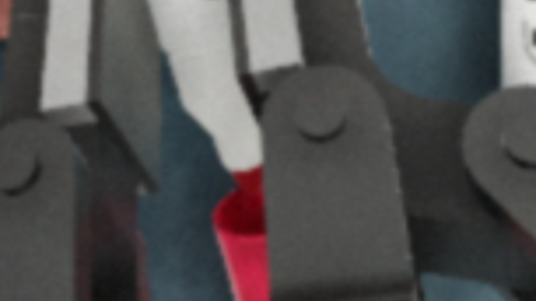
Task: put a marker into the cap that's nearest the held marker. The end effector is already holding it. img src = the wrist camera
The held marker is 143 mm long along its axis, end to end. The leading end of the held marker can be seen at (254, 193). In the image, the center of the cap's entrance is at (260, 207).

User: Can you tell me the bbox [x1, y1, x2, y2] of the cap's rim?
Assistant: [217, 181, 303, 236]

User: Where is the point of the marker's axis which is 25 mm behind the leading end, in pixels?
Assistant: (212, 39)

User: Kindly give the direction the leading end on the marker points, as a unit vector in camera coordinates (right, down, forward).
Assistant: [0.24, 0.93, 0.28]

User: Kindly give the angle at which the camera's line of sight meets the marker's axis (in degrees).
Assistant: 57 degrees

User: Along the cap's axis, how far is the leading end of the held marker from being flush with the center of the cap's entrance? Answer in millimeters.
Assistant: 3.8 mm

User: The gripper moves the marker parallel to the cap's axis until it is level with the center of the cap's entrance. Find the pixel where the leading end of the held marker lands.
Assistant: (260, 215)

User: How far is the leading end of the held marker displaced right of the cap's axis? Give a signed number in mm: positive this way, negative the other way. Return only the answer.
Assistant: -0.3

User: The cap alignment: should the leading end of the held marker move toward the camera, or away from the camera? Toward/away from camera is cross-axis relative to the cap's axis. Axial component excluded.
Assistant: Away

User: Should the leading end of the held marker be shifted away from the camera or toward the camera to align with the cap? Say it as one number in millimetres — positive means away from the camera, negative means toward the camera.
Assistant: +1.9
